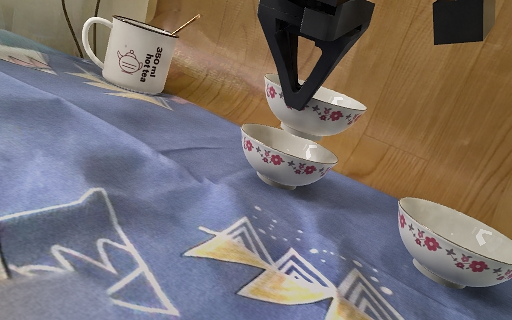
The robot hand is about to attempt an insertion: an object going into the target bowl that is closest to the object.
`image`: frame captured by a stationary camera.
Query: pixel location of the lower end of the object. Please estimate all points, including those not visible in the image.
(301, 132)
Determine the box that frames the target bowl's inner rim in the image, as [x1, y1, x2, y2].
[243, 123, 336, 162]
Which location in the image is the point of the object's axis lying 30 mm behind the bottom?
(312, 99)
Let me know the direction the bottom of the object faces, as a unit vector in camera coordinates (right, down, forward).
[-0.29, 0.90, 0.32]
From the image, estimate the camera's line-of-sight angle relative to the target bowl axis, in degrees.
78°
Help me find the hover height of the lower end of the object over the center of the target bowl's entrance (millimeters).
12.2 mm
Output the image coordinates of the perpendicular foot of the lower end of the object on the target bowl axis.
(294, 129)
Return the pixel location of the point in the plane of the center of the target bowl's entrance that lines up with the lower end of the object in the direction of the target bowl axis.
(296, 145)
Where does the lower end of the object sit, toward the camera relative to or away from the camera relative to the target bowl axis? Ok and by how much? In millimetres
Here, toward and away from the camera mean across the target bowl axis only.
Can't tell exactly from this view: somewhere between 4.0 mm toward and 14.0 mm away. A closer look or another angle would help.
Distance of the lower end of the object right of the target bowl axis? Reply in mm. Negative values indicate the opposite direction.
6.3
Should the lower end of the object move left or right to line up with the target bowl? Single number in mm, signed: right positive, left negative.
-6.3
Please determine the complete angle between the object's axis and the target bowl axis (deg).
3°
